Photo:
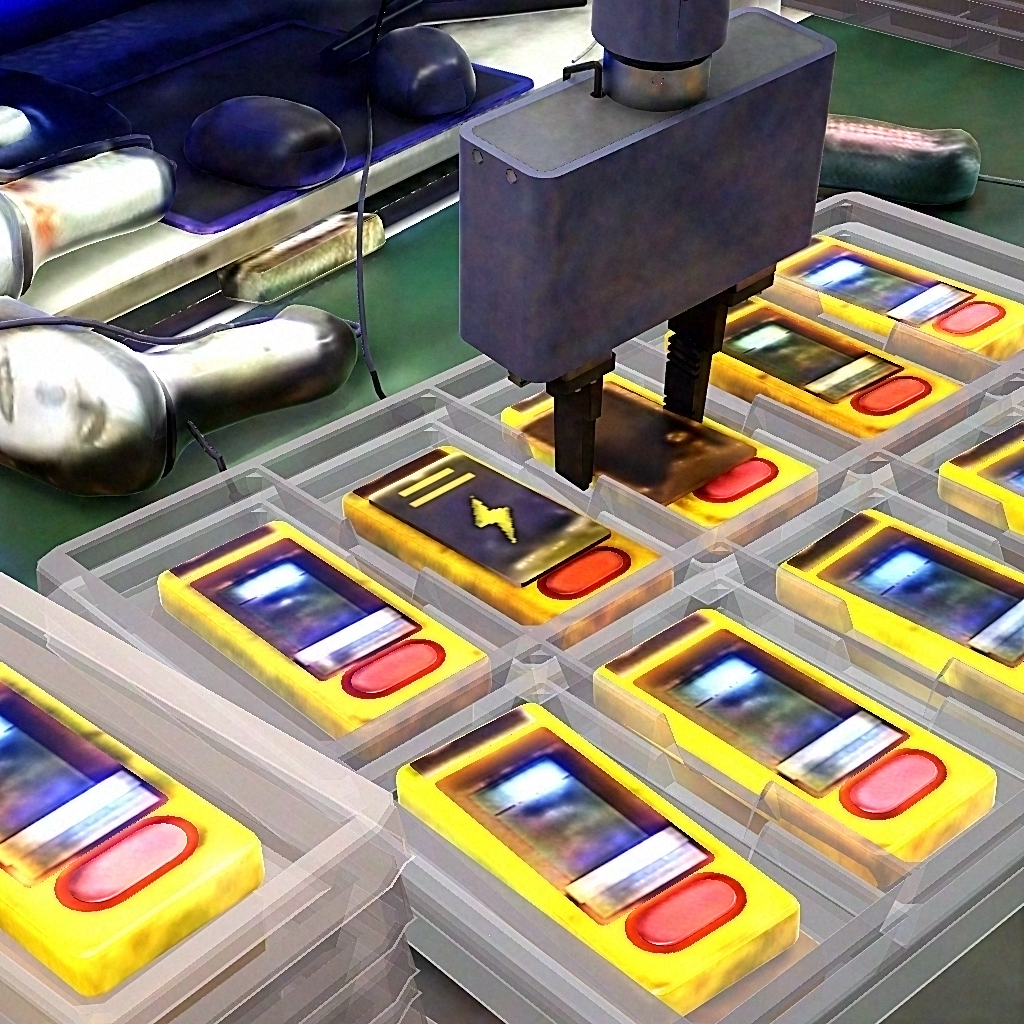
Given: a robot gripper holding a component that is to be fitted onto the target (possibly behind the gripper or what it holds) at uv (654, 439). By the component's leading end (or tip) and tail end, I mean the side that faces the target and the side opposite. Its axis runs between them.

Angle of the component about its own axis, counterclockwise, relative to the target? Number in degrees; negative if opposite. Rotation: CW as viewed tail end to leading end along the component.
0
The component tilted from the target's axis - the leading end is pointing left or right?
Right
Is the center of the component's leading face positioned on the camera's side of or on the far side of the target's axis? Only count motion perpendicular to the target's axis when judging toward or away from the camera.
Camera's side
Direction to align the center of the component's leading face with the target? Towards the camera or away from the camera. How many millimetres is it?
12.4 mm away
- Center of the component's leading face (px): (631, 443)
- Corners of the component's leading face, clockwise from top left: (508, 434), (605, 385), (759, 453), (661, 509)
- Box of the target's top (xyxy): [496, 363, 823, 527]
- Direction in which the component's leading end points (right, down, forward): [0.07, 0.85, 0.53]
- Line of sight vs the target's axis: 60°
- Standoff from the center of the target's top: 5.3 mm
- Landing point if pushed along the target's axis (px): (632, 455)
